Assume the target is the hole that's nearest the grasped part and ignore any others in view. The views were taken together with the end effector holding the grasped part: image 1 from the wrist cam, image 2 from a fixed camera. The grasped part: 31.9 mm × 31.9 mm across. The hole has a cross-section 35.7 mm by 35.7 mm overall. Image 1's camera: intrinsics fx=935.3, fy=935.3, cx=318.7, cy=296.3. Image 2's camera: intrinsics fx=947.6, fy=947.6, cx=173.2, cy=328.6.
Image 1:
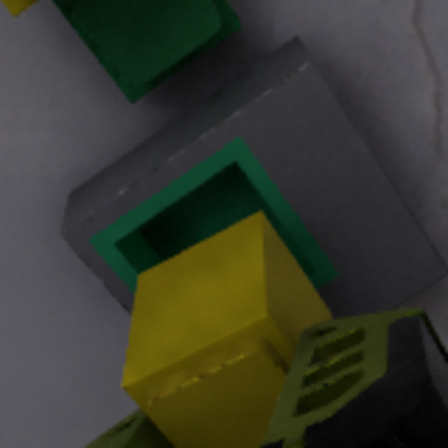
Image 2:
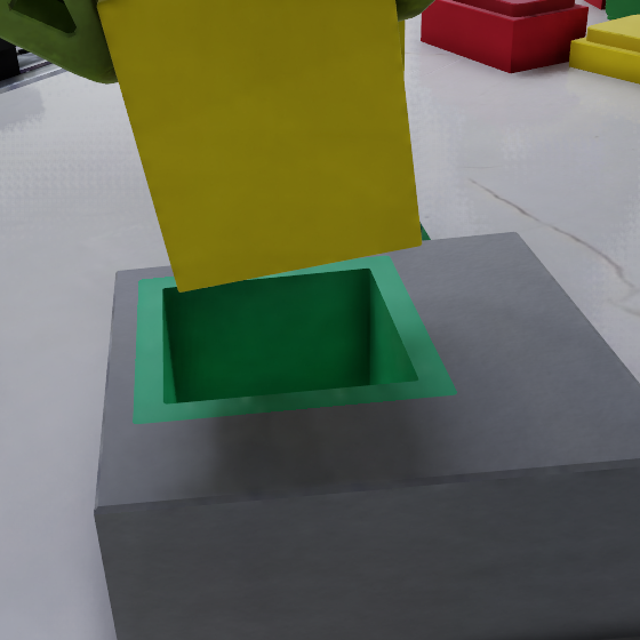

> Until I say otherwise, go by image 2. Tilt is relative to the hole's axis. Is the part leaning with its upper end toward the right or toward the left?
Its upper end is leaning toward the left.
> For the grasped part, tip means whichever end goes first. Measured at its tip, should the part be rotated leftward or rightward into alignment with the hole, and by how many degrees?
Leftward, 7.5°
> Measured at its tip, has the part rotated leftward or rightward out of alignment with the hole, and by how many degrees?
Rightward, 7.5°
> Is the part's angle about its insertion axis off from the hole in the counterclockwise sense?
No.
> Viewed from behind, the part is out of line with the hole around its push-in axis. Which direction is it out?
Clockwise
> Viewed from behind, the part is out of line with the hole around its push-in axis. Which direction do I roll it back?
Counterclockwise
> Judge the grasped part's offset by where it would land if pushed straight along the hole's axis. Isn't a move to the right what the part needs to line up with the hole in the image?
No
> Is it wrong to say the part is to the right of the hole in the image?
No
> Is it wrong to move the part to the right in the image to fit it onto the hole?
Yes
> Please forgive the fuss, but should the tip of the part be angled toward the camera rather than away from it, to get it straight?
Yes
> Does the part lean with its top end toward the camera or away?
toward
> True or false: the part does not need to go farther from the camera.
False
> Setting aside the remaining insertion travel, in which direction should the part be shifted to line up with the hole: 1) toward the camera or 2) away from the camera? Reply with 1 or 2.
2
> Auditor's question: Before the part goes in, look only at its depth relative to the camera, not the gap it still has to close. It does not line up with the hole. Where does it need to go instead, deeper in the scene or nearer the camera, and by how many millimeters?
Deeper in the scene, 1.9 mm
